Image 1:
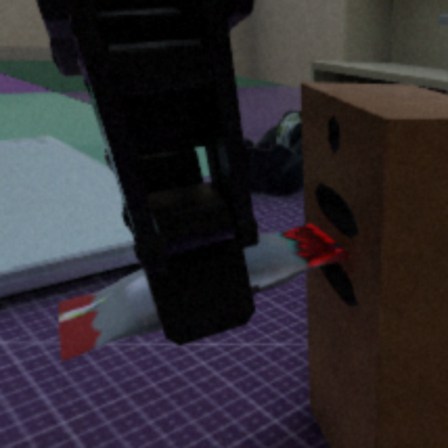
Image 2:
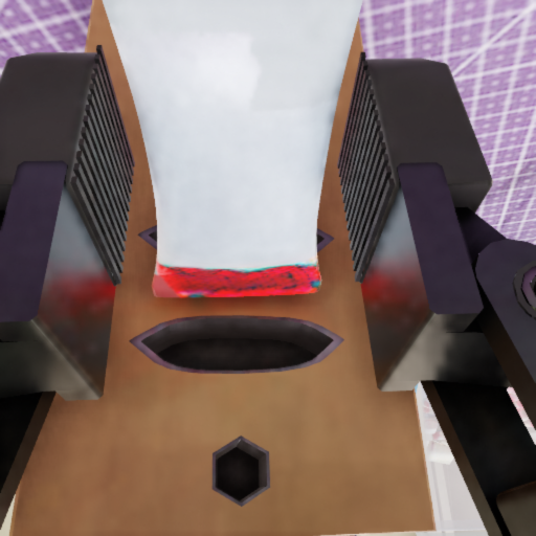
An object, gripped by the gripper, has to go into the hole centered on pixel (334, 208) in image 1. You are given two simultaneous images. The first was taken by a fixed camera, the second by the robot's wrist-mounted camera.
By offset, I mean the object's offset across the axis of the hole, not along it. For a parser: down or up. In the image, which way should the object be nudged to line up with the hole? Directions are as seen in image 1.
up
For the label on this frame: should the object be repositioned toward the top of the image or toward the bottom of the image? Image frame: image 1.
Top
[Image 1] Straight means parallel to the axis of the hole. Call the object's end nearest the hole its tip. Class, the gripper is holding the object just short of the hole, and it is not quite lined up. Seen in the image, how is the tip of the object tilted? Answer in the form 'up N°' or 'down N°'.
up 12°
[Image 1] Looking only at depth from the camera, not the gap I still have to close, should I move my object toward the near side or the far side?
Toward the near side.
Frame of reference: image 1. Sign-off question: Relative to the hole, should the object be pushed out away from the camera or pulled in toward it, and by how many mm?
In toward the camera, 3 mm
